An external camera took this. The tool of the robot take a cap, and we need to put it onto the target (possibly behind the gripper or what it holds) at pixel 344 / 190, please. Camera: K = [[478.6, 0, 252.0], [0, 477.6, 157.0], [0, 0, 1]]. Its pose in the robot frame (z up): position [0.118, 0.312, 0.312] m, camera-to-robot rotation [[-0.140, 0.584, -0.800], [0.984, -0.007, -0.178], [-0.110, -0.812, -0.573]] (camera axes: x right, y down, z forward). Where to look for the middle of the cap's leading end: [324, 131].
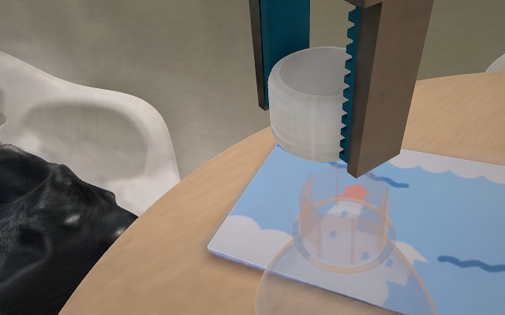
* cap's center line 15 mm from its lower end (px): [325, 90]
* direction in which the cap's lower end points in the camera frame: [0.08, 0.76, 0.65]
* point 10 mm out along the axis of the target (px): [344, 163]
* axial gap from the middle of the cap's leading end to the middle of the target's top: 13 mm
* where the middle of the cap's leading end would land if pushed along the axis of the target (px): [325, 163]
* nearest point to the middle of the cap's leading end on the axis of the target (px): [344, 156]
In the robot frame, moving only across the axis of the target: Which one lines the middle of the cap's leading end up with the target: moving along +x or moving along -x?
+x
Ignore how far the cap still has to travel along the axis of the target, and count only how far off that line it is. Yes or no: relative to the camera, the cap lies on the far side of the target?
Yes
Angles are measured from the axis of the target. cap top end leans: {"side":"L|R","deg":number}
{"side":"R","deg":2.3}
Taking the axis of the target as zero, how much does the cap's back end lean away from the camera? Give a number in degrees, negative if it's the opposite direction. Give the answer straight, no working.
-5.0
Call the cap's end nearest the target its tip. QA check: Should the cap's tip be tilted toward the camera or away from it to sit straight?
The tip should be tilted 5.0° toward the camera.
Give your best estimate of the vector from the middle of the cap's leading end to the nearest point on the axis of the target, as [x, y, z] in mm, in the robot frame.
[13.3, 5.9, 0.0]
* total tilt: 5.5 degrees
